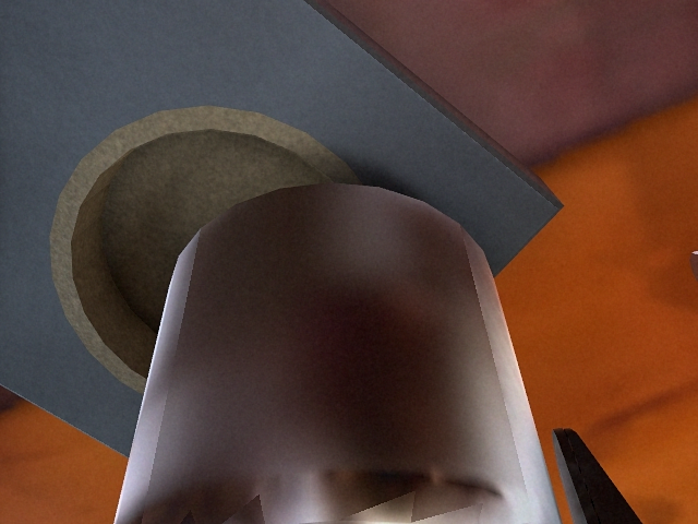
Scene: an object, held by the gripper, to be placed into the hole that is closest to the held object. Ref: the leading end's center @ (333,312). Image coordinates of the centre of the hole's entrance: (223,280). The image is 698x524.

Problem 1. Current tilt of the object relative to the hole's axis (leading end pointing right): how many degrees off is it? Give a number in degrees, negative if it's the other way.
-9

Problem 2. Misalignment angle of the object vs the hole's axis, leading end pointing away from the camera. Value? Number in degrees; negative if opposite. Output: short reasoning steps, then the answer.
If it were straight, the object would be seen about 29° from end-on
It's seen about 48° from end-on
Its rear end leans 48 - 29 = 19° away from the camera, so its leading end points toward the camera
=> -19
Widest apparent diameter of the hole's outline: 311 px
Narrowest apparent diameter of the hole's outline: 270 px
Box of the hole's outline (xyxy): [70, 128, 376, 406]
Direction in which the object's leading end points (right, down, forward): [-0.03, -0.69, 0.72]
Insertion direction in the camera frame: [0.03, -0.40, 0.91]
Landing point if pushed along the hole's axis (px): (336,287)
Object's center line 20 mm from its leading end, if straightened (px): (325,381)
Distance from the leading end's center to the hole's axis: 20.2 mm
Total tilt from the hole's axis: 20°
